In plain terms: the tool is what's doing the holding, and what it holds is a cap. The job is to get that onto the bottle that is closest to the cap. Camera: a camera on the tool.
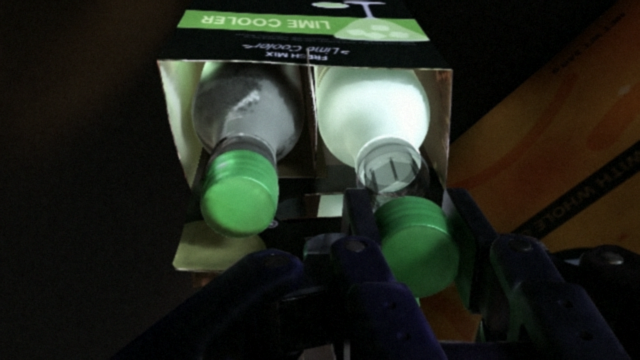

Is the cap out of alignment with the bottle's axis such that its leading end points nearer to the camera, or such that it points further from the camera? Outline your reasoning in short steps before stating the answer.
If it were straight, the cap would be seen about 38° from end-on
It's seen about 30° from end-on
Its tail end leans 38 - 30 = 8° nearer to the camera, so its leading end points further from the camera
=> further

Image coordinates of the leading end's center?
(407, 232)

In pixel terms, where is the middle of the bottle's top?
(400, 204)

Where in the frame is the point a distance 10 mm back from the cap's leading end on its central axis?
(412, 248)

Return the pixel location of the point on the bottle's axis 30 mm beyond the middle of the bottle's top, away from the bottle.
(418, 264)

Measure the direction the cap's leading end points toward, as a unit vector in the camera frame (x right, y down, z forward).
[0.00, -0.40, 0.92]

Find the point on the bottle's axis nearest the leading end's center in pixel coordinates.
(409, 232)

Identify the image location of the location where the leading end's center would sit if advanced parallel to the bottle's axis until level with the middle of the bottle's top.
(399, 204)

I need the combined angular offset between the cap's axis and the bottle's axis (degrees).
8
